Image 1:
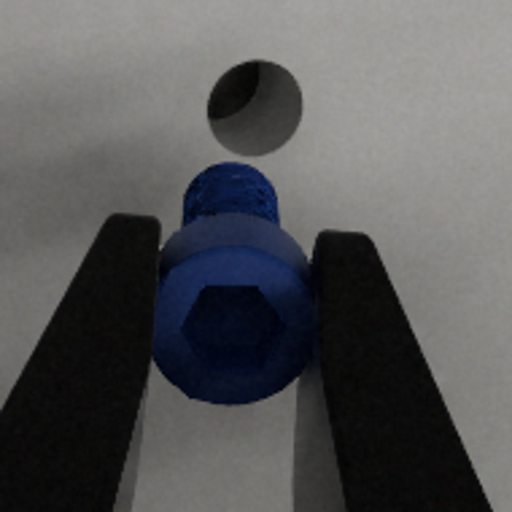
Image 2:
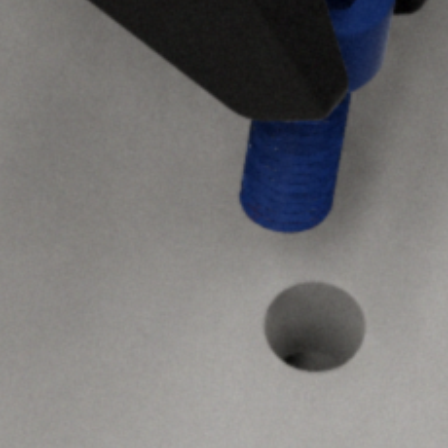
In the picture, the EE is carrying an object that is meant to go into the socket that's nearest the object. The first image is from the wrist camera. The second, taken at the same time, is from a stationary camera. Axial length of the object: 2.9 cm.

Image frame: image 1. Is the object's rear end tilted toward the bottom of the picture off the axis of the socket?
Yes

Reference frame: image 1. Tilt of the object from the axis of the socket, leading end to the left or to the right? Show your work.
Leading end at (230, 204)
20 mm back along its center line: (231, 287)
If it were straight, that would be at (298, 274)
The difference has a component of 64.8 px to the left
At about 12.26 px/mm, that's 64.8 / 12.26 = 5.3 mm
Its rear end leans asin(5.3 / 20) = 15° that way, so its leading end points to the right
Answer: Right

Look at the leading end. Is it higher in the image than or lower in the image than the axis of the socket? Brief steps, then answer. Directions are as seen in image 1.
Leading end at (230, 204), socket at (255, 108)
Gap along the axis ≈ 9.9 mm
Pushed straight in, it lands at (201, 175)
Its miss has a component of 61.4 px toward the bottom of the picture
Scale that way ≈ 10.45 px/mm
Offset = 61.4 / 10.45 = 5.9 mm
Answer: Lower
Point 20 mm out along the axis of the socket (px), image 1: (322, 164)
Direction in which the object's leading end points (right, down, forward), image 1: [-0.07, -0.30, 0.95]
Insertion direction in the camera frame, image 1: [-0.33, -0.26, 0.91]
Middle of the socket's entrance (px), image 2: (314, 325)
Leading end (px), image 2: (285, 202)
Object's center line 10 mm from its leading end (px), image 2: (298, 126)
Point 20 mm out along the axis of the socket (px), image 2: (322, 222)
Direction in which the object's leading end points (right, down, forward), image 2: [-0.16, 0.64, 0.75]
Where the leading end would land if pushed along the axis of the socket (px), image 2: (282, 253)

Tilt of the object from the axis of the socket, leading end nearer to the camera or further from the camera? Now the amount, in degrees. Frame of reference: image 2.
Nearer, 15 degrees

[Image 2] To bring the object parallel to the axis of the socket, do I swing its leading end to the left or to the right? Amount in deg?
Right, 4 degrees

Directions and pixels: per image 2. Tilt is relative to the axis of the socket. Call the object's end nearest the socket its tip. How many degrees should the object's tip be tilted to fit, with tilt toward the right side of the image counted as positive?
4°
